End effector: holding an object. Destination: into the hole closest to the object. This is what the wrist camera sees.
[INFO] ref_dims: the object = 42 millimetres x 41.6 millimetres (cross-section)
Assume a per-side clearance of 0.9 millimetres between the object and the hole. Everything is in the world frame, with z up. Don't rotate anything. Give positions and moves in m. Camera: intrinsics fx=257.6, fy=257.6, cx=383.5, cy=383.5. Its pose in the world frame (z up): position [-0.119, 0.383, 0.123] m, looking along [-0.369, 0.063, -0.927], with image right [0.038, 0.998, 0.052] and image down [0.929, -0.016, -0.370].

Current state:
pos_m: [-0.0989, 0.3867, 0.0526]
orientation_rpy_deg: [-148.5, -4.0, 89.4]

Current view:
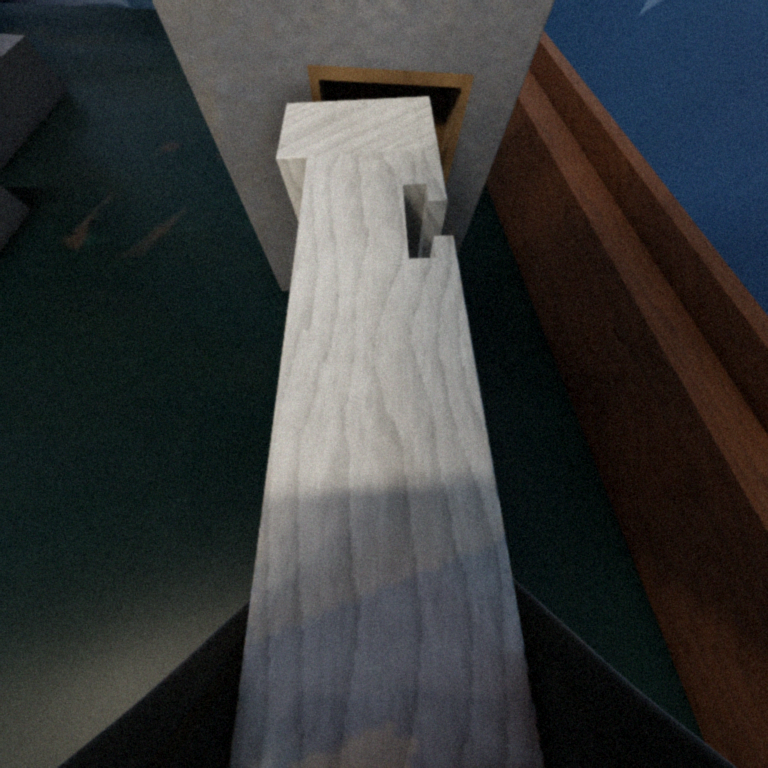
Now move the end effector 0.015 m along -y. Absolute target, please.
[-0.0989, 0.3717, 0.0526]
